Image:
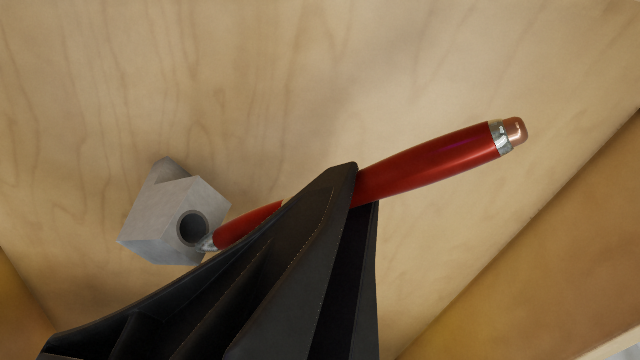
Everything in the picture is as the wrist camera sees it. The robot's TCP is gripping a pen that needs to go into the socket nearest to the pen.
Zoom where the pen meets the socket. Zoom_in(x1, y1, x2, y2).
zoom_in(140, 200, 260, 320)
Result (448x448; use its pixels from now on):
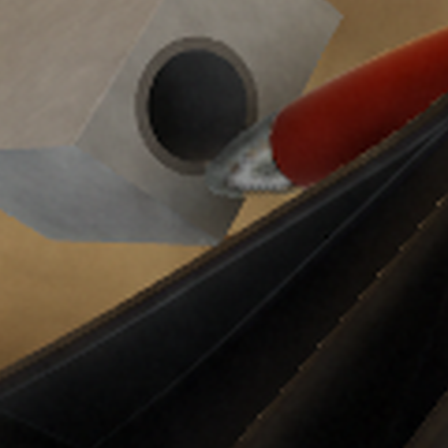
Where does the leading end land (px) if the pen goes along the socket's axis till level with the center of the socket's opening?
(204, 178)
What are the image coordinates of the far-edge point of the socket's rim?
(248, 104)
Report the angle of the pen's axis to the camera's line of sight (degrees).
42°
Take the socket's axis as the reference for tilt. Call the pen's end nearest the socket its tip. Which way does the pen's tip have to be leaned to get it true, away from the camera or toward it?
Away
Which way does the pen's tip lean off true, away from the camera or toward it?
Toward
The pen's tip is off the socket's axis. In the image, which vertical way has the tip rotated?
Down
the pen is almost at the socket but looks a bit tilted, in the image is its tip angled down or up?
its tip is angled down.
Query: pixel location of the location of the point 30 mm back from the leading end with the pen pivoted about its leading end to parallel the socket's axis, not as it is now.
(380, 175)
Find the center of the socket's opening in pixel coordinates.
(199, 105)
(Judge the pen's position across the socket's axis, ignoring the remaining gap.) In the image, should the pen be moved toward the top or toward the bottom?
Top
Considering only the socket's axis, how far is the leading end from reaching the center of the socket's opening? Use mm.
2.4 mm
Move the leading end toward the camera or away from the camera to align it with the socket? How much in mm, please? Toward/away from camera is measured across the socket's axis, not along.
toward, 0.7 mm
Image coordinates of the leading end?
(215, 178)
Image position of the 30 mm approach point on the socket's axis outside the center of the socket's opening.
(359, 94)
